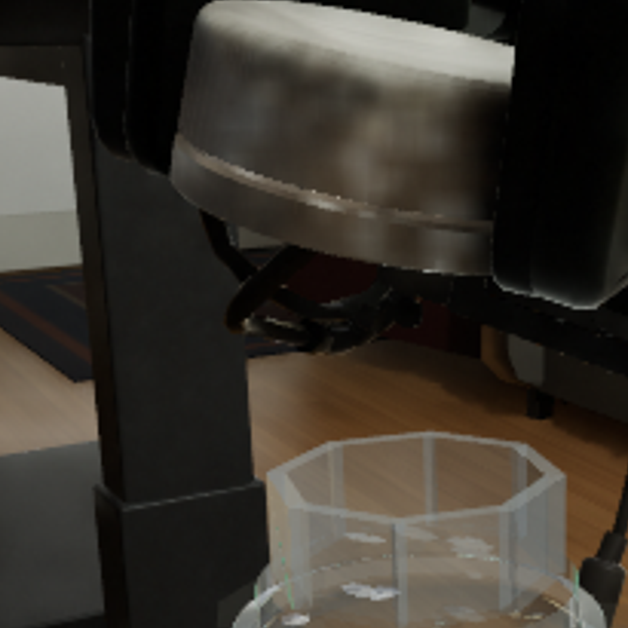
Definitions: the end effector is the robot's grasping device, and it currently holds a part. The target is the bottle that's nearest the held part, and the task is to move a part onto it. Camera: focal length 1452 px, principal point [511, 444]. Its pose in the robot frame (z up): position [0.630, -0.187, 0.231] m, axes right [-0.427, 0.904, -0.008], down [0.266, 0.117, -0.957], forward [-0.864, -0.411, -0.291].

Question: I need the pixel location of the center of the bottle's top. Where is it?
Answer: [415, 473]

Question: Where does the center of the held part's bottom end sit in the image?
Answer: [376, 212]

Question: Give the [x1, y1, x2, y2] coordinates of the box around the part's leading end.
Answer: [169, 157, 574, 277]

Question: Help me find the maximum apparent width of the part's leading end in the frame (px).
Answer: 412 px

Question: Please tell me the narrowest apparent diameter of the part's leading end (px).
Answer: 92 px

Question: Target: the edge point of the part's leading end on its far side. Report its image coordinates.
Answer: [380, 171]

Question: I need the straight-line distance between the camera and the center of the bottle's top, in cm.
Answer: 11.3 cm

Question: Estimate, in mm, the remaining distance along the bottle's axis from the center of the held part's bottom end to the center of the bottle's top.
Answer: 20.8 mm

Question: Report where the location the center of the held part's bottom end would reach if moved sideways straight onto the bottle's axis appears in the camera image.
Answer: [407, 203]

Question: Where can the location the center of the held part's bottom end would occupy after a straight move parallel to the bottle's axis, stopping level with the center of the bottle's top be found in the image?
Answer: [386, 493]

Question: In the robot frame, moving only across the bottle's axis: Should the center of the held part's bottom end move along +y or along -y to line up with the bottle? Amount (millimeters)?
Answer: -y, 0.4 mm

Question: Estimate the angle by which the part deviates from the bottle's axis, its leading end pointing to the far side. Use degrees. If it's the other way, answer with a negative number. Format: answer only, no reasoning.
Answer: 5

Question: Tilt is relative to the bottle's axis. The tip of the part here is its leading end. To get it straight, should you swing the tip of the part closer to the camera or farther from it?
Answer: closer

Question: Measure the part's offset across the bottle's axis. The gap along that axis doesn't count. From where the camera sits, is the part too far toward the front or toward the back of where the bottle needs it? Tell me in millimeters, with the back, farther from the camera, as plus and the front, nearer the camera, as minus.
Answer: -4.6 mm

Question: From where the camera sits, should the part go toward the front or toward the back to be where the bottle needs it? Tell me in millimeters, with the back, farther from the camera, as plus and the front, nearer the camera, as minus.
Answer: +4.6 mm

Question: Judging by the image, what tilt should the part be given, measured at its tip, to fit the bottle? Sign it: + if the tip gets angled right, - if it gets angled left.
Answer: 12°

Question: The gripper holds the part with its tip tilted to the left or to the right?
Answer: The tip is tilted to the left.

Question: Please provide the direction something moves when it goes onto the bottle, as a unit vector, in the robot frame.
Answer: [0.00, 0.00, -1.00]

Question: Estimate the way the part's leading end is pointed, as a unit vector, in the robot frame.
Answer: [0.03, -0.22, -0.97]
